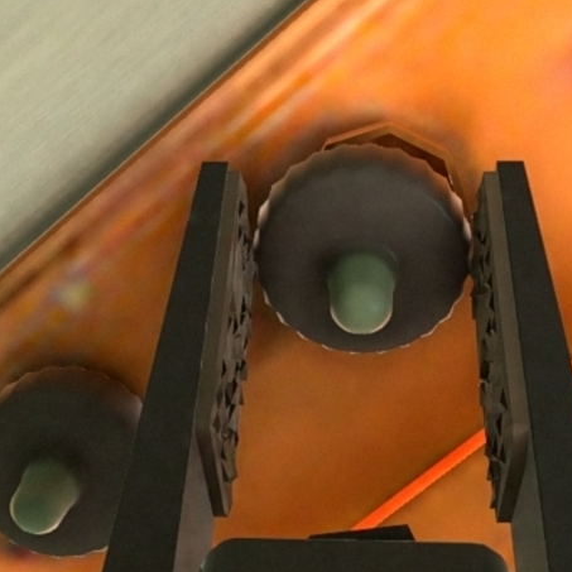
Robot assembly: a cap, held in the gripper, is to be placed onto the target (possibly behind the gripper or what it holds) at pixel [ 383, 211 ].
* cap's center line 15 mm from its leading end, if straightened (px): (361, 263)
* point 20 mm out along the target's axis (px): (385, 241)
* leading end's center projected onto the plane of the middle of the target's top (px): (362, 229)

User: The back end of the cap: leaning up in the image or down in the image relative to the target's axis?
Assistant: down

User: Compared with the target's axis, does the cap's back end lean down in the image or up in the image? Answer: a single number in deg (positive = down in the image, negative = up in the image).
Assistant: 13

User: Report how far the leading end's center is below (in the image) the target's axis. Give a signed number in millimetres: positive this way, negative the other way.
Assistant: 3.3

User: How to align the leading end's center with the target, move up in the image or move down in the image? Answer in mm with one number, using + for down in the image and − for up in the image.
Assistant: -3.3
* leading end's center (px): (362, 238)

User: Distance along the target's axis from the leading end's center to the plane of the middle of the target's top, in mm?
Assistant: Unclear when looking along the axis: roughly 0 to 15 mm. A side view would settle it.
